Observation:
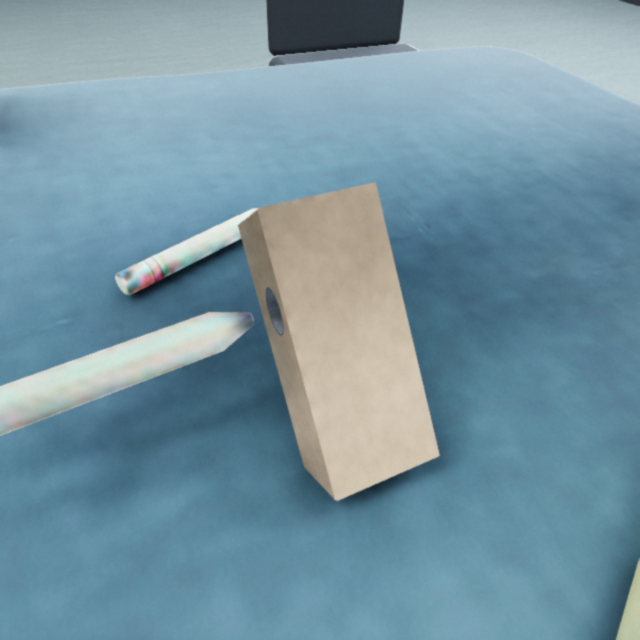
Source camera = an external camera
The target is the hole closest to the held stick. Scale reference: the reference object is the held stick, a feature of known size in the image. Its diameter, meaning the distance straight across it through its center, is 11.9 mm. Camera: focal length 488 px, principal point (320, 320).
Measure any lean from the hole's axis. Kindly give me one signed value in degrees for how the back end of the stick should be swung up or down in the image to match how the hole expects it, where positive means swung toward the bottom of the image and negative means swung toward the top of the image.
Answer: -4°

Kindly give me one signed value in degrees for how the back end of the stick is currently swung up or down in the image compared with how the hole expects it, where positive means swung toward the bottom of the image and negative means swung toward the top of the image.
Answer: +4°

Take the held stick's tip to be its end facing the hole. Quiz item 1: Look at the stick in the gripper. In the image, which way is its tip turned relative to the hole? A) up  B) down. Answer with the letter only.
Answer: A

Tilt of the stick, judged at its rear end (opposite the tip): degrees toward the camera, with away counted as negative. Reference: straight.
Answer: -2°

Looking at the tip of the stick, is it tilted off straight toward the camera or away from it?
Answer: Toward

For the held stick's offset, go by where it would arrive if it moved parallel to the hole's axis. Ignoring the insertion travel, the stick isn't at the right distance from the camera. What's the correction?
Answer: Bring it closer to the camera.

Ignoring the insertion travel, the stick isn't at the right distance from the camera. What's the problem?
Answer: It's too far from the camera.
